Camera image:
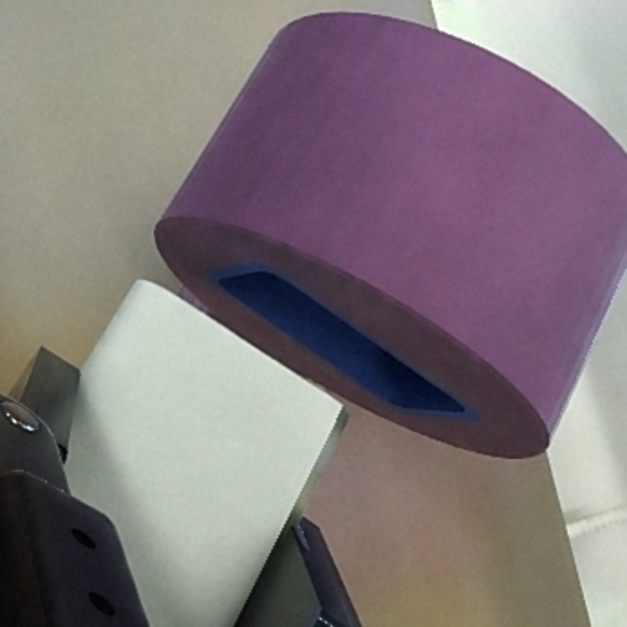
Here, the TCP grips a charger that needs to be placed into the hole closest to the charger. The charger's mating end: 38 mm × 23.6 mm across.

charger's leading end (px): (233, 353)
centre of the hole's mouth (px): (337, 343)
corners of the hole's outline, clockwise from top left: (211, 280), (269, 268), (476, 413), (395, 407)
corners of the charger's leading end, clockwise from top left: (140, 271), (361, 409), (317, 426), (122, 304)
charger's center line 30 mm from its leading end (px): (134, 529)
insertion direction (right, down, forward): [0.51, -0.79, 0.33]
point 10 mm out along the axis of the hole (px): (309, 395)
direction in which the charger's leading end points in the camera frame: [0.50, -0.78, 0.38]
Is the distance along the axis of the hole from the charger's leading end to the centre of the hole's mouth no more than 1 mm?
no
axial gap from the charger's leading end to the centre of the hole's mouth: 13 mm
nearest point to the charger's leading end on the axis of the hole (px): (300, 412)
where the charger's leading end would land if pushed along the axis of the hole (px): (273, 282)
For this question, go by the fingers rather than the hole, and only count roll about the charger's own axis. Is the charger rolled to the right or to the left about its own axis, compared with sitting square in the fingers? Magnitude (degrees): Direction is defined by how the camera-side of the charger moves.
left, 7.7°
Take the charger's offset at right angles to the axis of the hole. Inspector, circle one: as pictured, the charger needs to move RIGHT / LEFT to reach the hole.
Right
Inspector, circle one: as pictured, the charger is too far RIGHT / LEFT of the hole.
Left
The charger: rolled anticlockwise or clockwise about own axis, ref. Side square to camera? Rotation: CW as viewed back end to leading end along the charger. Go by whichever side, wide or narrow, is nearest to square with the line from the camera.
clockwise
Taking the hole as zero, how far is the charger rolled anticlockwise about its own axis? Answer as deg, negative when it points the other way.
11.5
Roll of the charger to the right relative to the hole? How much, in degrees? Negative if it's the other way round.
-11.5
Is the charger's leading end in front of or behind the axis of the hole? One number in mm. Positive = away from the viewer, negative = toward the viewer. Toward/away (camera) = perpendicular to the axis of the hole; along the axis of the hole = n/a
-14
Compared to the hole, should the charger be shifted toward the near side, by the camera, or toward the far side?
Toward the far side, 14 mm.
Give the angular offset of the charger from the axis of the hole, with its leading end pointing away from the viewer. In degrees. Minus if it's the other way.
2.9
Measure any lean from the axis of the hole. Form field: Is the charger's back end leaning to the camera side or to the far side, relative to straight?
The back end leans 2.9° to the camera side.
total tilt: 2.9°
